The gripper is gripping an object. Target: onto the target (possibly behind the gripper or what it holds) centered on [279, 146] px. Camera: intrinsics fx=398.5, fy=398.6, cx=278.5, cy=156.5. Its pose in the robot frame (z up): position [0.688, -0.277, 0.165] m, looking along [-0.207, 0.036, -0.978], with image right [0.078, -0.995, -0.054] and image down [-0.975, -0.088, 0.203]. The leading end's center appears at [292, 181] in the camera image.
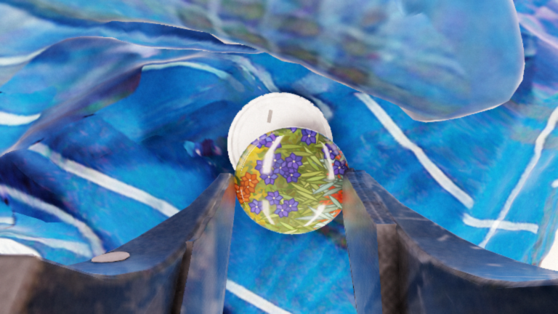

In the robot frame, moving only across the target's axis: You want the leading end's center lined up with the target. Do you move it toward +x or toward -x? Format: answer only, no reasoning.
+x
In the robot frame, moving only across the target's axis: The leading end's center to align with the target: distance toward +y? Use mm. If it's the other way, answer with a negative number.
6.1
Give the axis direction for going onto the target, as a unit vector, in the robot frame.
[0.00, 0.00, -1.00]
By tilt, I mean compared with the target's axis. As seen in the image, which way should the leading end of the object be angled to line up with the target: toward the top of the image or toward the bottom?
bottom
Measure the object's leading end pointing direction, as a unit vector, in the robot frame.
[0.16, 0.04, -0.99]
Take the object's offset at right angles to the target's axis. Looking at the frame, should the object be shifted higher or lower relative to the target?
Higher
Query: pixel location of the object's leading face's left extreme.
[234, 181]
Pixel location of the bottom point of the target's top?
[279, 197]
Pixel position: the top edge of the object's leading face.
[292, 126]
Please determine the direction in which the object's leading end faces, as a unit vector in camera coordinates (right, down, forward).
[0.03, -0.36, 0.93]
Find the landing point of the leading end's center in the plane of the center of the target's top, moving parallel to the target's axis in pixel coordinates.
[292, 175]
